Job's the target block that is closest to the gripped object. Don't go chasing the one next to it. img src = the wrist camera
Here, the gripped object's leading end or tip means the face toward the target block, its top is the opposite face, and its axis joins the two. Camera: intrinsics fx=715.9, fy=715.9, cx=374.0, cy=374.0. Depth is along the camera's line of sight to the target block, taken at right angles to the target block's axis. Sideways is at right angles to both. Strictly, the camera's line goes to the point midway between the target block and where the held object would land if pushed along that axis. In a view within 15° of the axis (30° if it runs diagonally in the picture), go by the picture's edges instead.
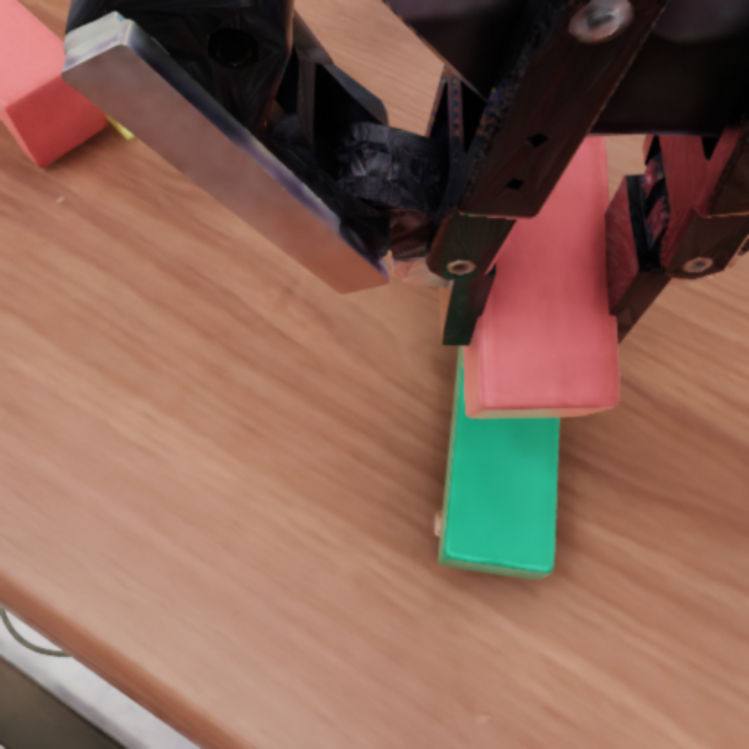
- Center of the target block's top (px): (510, 401)
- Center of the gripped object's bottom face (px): (518, 297)
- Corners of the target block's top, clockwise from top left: (471, 258), (566, 270), (556, 574), (442, 557)
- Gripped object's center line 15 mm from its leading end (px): (530, 282)
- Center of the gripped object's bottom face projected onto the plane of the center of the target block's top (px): (497, 351)
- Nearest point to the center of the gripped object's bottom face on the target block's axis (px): (534, 354)
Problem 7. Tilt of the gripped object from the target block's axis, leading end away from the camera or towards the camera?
Away
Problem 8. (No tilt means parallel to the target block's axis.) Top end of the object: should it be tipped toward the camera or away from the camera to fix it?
away
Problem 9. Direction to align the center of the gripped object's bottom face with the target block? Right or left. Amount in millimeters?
Right, 9 mm
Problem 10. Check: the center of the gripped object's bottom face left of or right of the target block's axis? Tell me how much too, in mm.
Left, 9 mm
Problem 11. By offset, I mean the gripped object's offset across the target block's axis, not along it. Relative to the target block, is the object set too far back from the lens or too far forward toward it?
Too far back from the lens, 13 mm.
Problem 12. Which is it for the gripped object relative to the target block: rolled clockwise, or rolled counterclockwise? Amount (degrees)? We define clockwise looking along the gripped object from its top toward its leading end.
Counterclockwise, 9°
